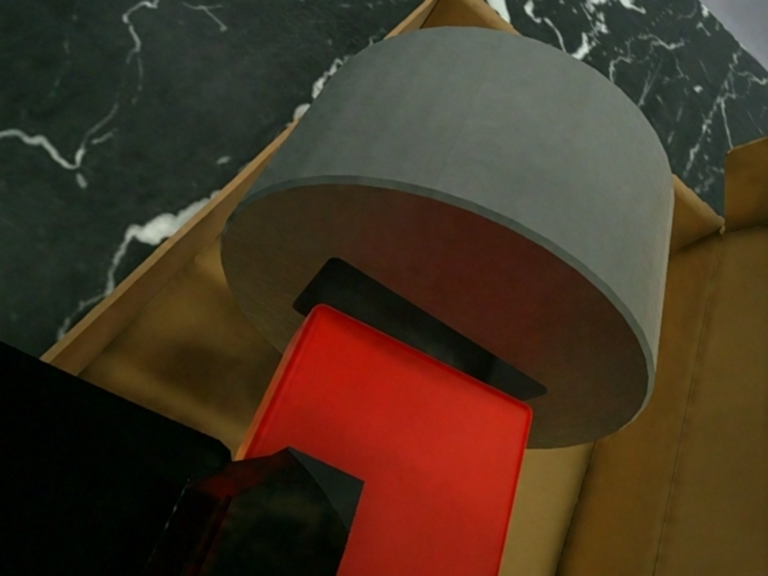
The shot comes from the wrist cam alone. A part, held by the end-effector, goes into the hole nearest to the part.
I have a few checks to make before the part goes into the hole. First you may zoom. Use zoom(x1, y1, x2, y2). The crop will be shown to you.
zoom(200, 70, 660, 530)
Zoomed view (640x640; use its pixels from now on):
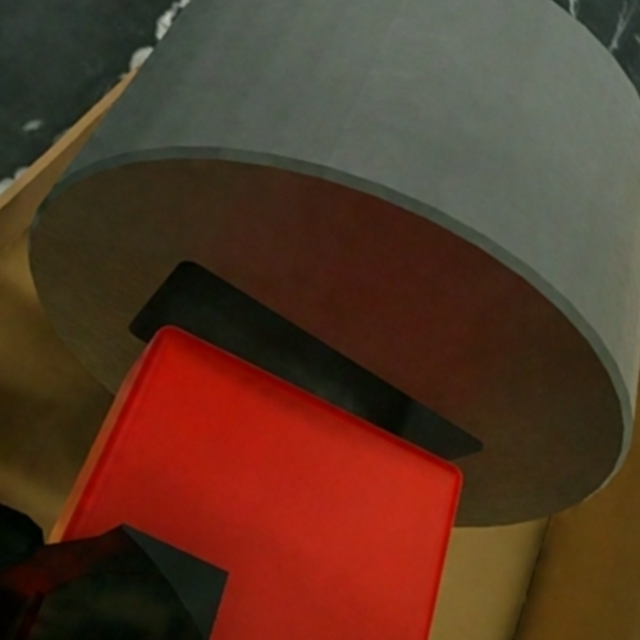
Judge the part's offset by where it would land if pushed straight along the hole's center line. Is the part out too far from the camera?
No
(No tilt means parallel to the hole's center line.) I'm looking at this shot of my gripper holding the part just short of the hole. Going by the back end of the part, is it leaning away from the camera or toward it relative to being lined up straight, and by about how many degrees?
Away from the camera, 4°
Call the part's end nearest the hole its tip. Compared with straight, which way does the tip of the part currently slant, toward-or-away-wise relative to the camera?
Toward the camera
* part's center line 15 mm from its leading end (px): (234, 579)
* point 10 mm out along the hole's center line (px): (260, 477)
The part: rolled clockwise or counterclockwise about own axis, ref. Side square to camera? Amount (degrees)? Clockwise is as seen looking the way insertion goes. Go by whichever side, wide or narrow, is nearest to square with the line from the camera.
clockwise, 17°
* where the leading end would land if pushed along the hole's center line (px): (306, 374)
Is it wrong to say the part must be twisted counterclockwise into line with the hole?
Yes
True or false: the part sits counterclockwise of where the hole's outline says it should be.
True.
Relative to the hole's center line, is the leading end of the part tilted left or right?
left
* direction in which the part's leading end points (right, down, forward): [0.33, -0.81, 0.48]
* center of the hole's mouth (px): (297, 385)
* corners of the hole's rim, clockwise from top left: (185, 255), (491, 447), (381, 482), (124, 330)
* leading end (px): (290, 415)
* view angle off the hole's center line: 62°
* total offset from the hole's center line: 2.7 mm
